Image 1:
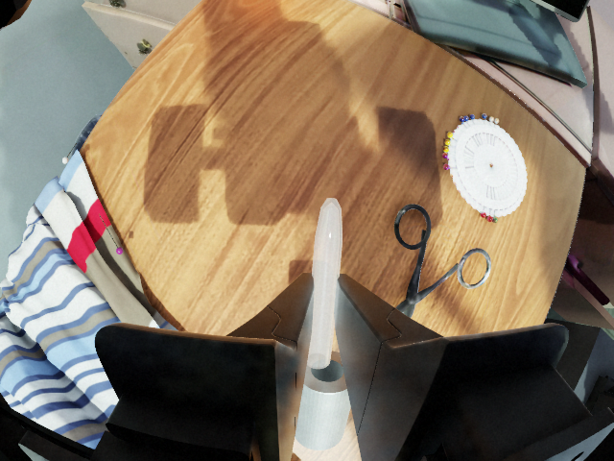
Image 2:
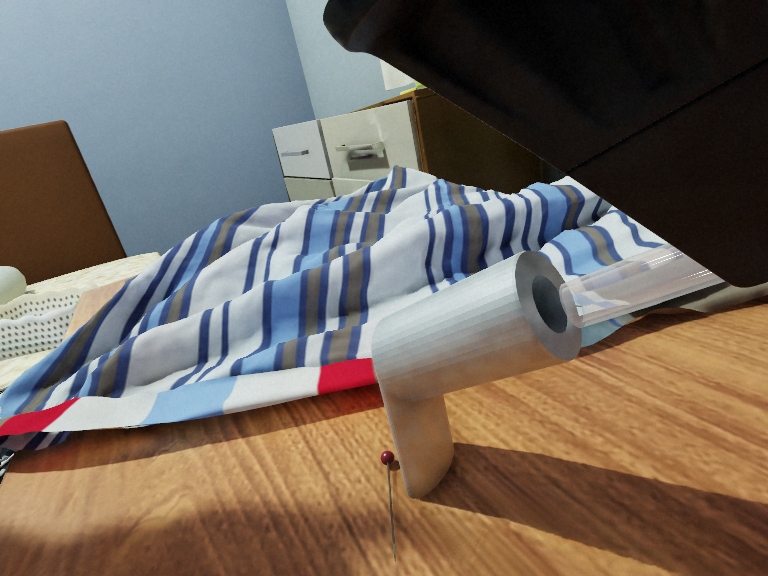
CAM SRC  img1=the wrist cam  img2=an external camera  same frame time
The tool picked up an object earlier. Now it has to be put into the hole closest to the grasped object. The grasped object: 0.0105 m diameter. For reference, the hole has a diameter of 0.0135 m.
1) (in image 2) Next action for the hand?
Move the object 2 mm up in the image and 5 mm toward the camera. Then guide it straight in.
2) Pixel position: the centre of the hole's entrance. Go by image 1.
(327, 370)
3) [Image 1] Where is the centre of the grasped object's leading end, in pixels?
(317, 360)
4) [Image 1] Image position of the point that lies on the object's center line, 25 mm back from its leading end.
(322, 312)
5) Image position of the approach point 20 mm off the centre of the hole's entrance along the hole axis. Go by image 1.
(332, 333)
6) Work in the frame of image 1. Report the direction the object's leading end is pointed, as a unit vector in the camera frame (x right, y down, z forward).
[-0.05, 0.94, 0.34]
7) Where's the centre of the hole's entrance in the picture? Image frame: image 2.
(550, 303)
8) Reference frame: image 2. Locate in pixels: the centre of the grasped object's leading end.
(572, 305)
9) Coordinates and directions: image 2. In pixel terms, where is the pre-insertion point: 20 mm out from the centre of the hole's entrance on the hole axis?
(644, 269)
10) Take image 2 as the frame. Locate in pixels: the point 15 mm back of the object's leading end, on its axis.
(641, 280)
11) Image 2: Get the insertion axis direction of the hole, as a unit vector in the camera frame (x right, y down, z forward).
[-0.65, 0.35, 0.68]
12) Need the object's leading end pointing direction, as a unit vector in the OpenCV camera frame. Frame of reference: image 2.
[-0.65, 0.36, 0.67]
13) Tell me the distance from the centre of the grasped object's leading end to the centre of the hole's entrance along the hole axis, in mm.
2 mm
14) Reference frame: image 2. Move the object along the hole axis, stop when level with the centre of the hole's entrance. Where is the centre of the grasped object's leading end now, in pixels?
(563, 308)
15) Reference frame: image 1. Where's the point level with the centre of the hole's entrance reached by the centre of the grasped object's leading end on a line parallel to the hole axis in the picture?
(317, 364)
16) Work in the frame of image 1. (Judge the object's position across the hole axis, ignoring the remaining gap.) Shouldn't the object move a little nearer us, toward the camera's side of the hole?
Yes
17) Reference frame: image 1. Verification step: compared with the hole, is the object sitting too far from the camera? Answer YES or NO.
YES
